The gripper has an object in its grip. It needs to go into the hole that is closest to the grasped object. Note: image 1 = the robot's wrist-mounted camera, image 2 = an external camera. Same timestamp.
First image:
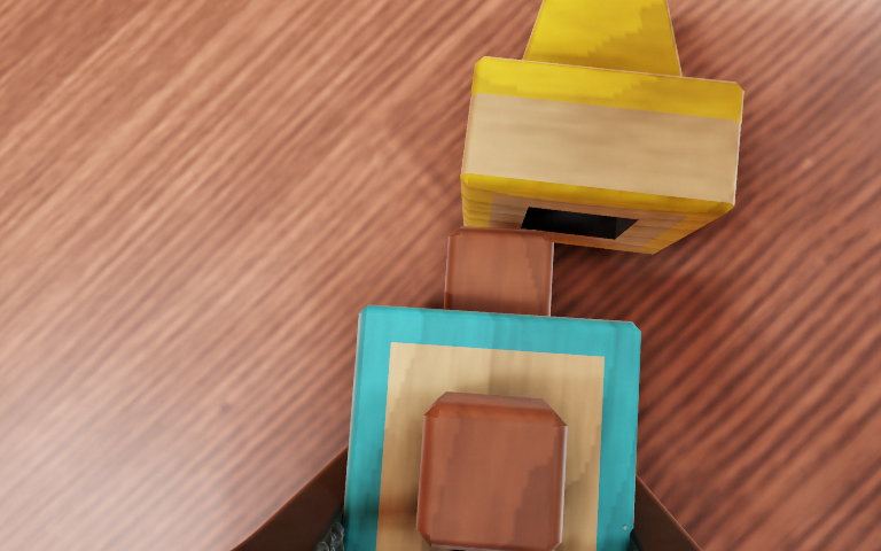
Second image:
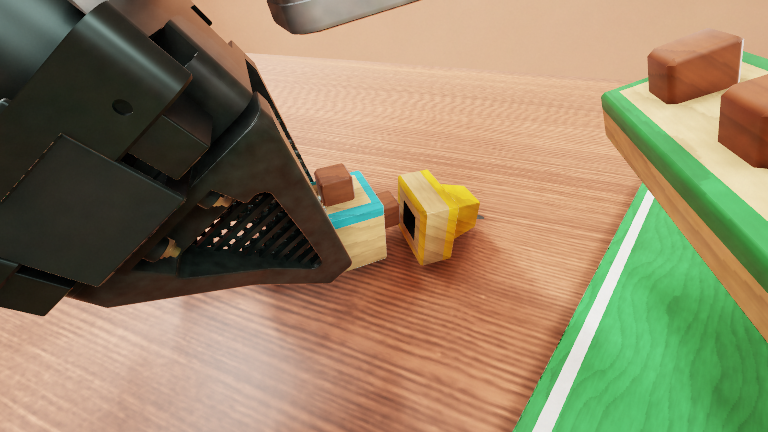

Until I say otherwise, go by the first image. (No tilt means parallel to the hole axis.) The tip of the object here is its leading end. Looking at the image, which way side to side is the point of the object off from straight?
Left
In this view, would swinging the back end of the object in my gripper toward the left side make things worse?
No
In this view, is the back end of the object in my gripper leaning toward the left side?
No
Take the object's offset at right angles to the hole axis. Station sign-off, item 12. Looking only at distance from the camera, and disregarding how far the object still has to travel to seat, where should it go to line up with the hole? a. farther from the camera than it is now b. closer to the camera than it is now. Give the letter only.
a
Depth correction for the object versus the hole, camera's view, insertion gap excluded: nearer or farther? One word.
farther
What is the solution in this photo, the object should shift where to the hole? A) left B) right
B
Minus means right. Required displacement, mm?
-9.9 mm
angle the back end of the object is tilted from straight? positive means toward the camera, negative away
-2°
